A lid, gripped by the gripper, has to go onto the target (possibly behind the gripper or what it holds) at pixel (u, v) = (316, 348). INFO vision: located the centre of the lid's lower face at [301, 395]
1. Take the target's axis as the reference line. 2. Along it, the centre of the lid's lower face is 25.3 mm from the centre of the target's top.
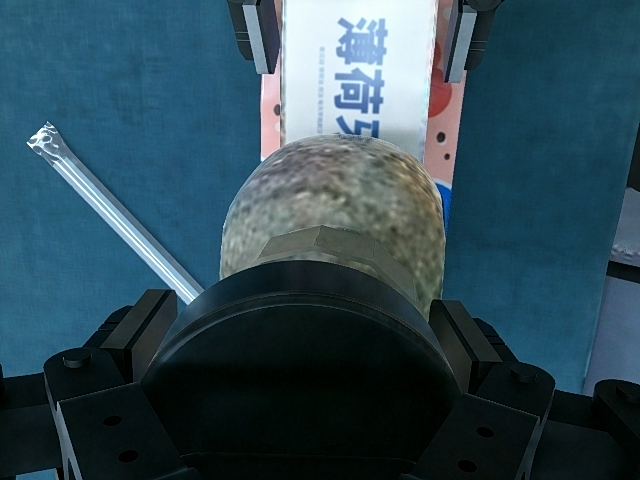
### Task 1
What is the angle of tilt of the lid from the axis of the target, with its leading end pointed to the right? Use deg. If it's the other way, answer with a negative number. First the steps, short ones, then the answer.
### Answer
Leading end at [301, 395]
10 mm back along its center line: [300, 422]
If it were straight, that would be at [294, 424]
The difference has a component of 5.9 px to the right
At about 4.84 px/mm, that's 5.9 / 4.84 = 1.2 mm
Its tail end leans asin(1.2 / 10) = 7° that way, so its leading end points to the left
Answer: -7
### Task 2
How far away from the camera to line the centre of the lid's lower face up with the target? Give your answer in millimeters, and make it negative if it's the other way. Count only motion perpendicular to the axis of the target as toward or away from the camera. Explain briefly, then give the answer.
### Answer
Leading end at [301, 395], target at [316, 348]
Gap along the axis ≈ 25.3 mm
Pushed straight on, it lands at [315, 339]
Its miss has a component of 7.9 px nearer to the camera
Scale that way ≈ 3.27 px/mm
Offset = 7.9 / 3.27 = 2.4 mm
Answer: +2.4
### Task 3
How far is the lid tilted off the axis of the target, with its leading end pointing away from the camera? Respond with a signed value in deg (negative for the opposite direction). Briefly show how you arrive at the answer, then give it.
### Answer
Leading end at [301, 395]
10 mm back along its center line: [300, 422]
If it were straight, that would be at [294, 424]
The difference has a component of 2.8 px nearer to the camera
At about 3.98 px/mm, that's 2.8 / 3.98 = 0.7 mm
Its tail end leans asin(0.7 / 10) = 4° that way, so its leading end points further from the camera
Answer: +4
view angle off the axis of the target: 31°
